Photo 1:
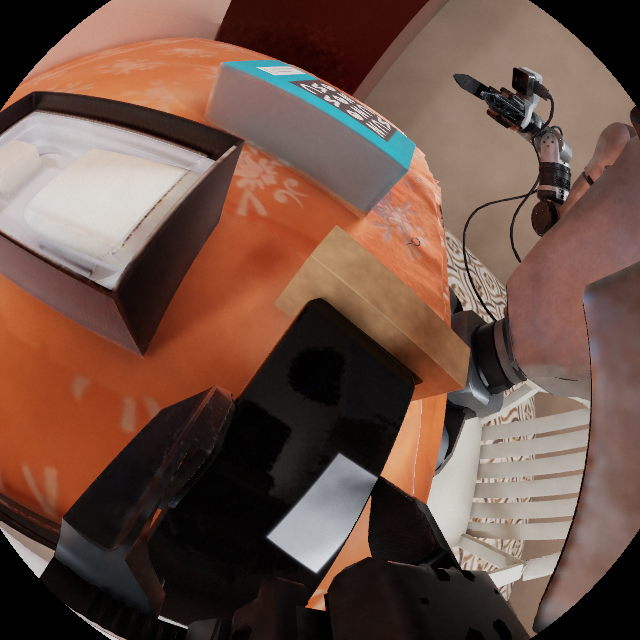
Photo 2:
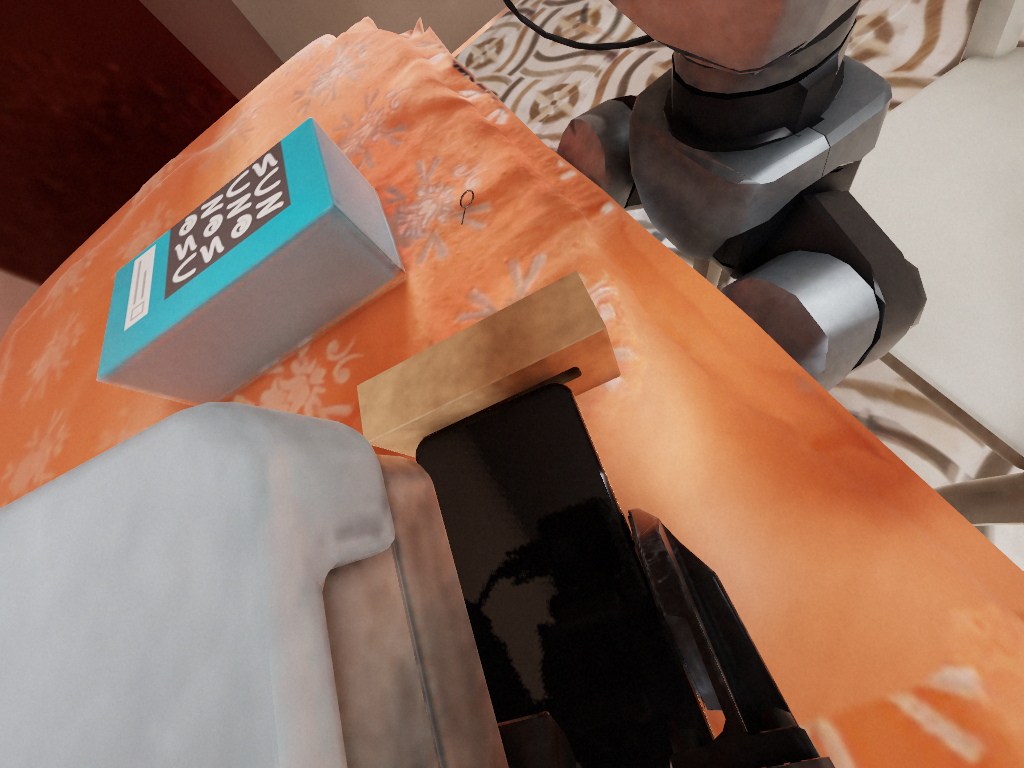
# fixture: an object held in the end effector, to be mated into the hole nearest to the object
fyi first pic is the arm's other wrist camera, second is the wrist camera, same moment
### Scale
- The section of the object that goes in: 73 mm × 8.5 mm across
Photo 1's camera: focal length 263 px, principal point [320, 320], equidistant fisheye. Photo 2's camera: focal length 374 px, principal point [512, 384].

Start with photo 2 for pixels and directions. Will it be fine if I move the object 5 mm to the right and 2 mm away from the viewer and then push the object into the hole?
No. Tilt the object's rear end 3.2 degrees toward the viewer, pivoting on its leading end. Then make that move, and guide it straight in.

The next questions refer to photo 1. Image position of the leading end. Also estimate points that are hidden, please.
[368, 341]

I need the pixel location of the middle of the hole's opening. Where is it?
[371, 346]

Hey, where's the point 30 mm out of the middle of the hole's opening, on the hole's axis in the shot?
[349, 395]

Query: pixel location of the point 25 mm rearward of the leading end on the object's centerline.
[347, 381]

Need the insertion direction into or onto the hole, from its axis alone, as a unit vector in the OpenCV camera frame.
[0.43, -0.70, 0.58]

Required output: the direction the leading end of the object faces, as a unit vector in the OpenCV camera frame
[0.47, -0.70, 0.54]

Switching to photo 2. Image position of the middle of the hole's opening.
[499, 407]

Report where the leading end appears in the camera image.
[488, 412]

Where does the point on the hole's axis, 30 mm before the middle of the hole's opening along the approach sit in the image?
[521, 473]

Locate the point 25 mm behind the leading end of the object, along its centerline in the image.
[504, 468]

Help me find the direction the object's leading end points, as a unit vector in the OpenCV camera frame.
[-0.30, -0.87, 0.40]

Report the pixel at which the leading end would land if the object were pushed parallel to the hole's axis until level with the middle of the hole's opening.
[487, 409]

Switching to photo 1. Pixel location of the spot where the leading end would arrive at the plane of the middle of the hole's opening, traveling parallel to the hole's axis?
[369, 339]
